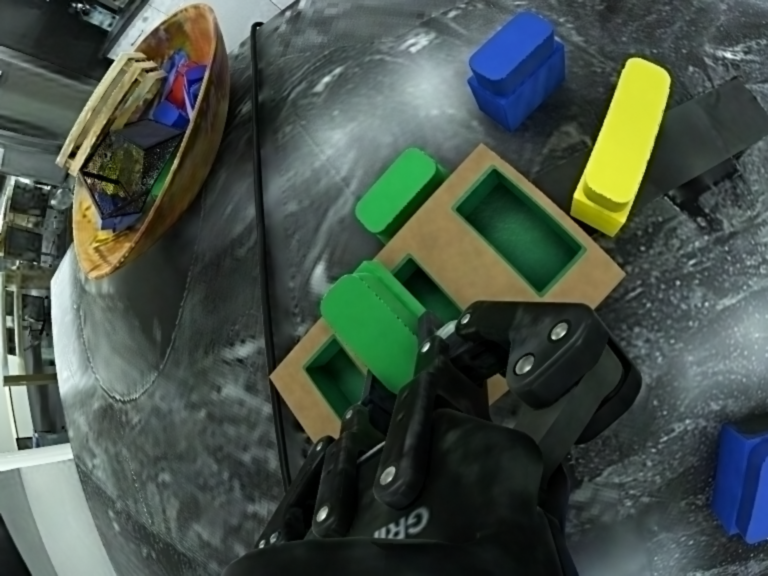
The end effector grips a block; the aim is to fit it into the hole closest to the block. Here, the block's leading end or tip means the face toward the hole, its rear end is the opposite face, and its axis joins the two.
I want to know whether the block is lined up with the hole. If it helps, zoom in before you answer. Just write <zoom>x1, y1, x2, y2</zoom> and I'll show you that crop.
<zoom>280, 220, 520, 460</zoom>
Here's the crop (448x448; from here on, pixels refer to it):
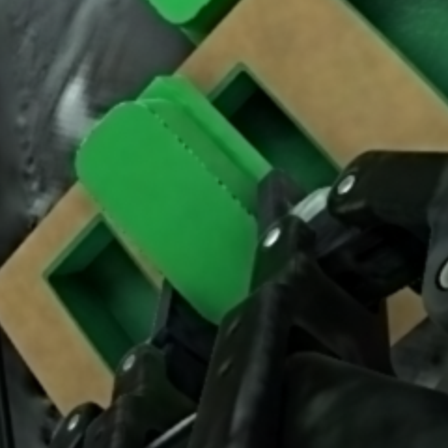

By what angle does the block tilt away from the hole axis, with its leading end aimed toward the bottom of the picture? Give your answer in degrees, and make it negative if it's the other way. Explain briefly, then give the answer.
Leading end at [221, 190]
30 mm back along its center line: [185, 210]
If it were straight, that would be at [172, 193]
The difference has a component of 18.4 px toward the bottom of the picture
At about 4.11 px/mm, that's 18.4 / 4.11 = 4.5 mm
Its rear end leans asin(4.5 / 30) = 9° that way, so its leading end points toward the top of the picture
Answer: -9

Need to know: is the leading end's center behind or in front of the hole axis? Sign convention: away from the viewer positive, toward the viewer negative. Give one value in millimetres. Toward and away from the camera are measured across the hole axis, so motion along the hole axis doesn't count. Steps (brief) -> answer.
Leading end at [221, 190], hole at [275, 184]
Gap along the axis ≈ 10.2 mm
Pushed straight in, it lands at [235, 189]
Its miss has a component of 40.7 px away from the viewer
Scale that way ≈ 3.18 px/mm
Offset = 40.7 / 3.18 = 12.8 mm
Answer: 12.8

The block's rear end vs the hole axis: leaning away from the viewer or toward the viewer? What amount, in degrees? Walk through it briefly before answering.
Leading end at [221, 190]
30 mm back along its center line: [185, 210]
If it were straight, that would be at [172, 193]
The difference has a component of 11.6 px toward the viewer
At about 3.66 px/mm, that's 11.6 / 3.66 = 3.2 mm
Its rear end leans asin(3.2 / 30) = 6° that way, so its leading end points away from the viewer
Answer: 6° toward

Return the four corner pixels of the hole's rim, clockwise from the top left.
[243, 68], [389, 228], [307, 302], [172, 143]

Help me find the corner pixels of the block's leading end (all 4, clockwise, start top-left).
[182, 73], [337, 234], [259, 304], [114, 149]

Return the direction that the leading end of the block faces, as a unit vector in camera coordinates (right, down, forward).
[0.33, -0.08, 0.94]

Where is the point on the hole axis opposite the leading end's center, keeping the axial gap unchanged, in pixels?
[263, 184]

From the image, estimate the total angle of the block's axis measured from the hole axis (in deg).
11
